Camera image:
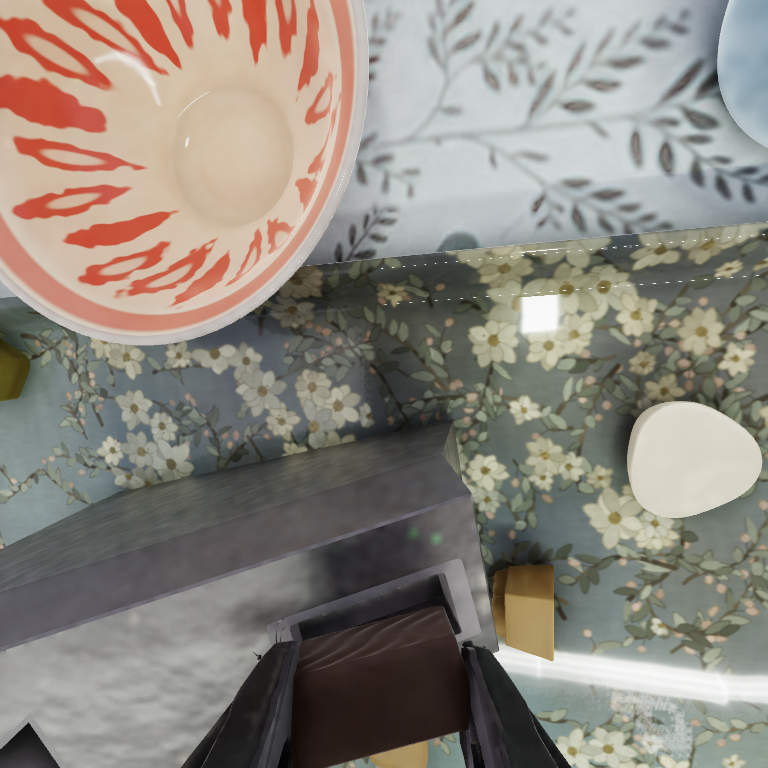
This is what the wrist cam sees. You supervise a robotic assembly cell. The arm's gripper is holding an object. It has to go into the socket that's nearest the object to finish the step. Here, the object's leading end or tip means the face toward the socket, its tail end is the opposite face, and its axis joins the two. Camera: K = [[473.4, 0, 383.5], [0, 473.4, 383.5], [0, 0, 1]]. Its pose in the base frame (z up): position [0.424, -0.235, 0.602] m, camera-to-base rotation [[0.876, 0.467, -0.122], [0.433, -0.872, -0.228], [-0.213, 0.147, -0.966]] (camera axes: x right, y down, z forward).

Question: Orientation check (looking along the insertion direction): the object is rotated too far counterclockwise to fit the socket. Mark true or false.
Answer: False

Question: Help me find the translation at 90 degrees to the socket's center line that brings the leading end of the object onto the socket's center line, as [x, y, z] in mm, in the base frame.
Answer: [-0.3, 1.9, 0.0]

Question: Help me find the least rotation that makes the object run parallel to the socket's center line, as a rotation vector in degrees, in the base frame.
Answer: [17, 22, -10]

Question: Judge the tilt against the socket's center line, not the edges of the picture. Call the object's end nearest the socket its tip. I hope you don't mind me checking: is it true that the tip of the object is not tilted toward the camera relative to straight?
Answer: Yes

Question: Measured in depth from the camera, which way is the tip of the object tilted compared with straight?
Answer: Away from the camera

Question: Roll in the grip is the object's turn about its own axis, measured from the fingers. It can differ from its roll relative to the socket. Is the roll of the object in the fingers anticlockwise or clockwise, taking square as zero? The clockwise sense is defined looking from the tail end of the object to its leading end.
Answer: anticlockwise

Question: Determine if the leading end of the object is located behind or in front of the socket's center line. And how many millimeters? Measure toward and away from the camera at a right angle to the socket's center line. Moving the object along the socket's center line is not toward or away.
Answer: behind, 1.6 mm

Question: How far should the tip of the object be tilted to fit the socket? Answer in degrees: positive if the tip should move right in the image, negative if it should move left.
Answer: -6°

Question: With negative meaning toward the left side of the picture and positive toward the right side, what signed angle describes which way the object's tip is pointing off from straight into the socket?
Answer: +6°

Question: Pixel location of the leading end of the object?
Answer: (380,655)

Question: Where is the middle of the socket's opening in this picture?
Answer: (377,630)

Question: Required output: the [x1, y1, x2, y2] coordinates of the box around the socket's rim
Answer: [284, 569, 462, 689]

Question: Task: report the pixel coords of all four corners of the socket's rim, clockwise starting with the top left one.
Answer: (284,627), (448,569), (462,632), (308,689)

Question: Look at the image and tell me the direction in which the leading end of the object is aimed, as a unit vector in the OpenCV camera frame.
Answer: [0.00, 0.16, 0.99]

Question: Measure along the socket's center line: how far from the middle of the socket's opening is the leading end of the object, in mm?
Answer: 5.2 mm

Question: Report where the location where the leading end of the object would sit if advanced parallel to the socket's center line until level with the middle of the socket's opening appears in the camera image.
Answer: (375,636)

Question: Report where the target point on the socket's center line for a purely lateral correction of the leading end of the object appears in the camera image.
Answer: (382,648)

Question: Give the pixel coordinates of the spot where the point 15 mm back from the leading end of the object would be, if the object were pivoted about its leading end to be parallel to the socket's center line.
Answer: (396,720)
